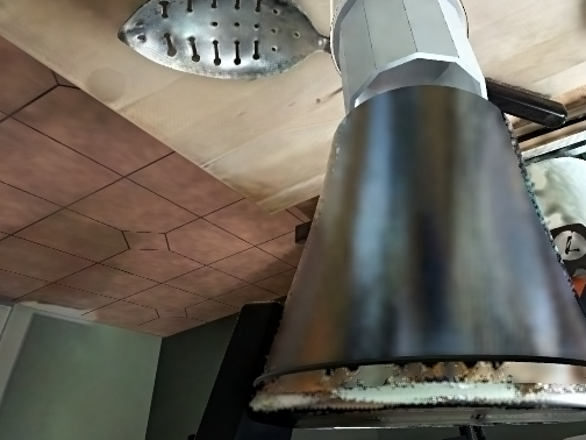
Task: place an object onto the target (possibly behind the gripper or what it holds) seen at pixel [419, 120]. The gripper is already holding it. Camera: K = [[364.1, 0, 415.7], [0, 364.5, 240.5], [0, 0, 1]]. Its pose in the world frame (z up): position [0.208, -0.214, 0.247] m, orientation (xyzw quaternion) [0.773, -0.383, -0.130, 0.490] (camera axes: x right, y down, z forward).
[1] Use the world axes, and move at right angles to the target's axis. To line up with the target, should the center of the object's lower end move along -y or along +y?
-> -y

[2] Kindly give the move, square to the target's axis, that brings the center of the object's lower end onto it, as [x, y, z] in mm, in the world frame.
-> [-0.5, -3.1, 0.0]

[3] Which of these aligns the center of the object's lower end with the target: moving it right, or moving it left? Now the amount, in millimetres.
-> right, 1 mm

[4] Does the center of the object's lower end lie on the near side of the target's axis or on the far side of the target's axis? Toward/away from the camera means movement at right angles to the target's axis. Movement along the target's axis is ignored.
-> near side

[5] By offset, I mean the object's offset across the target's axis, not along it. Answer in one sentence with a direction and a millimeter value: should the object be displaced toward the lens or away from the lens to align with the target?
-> It should be displaced 3 mm away from the lens.

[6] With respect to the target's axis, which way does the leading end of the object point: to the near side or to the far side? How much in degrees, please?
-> 0°

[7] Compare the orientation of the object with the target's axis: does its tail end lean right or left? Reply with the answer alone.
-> left

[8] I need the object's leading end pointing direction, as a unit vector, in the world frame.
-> [0.13, -0.09, -0.99]

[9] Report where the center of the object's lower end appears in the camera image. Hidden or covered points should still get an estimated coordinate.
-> (423, 160)

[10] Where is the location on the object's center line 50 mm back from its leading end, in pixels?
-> (431, 358)

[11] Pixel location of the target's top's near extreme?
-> (403, 56)

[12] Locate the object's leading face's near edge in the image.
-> (404, 85)

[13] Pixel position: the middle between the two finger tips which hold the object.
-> (430, 291)

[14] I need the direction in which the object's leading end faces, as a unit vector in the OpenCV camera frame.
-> [-0.02, -0.89, 0.46]

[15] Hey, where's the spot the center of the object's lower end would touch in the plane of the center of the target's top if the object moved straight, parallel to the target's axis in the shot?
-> (412, 114)

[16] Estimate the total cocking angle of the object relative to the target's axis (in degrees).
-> 9°
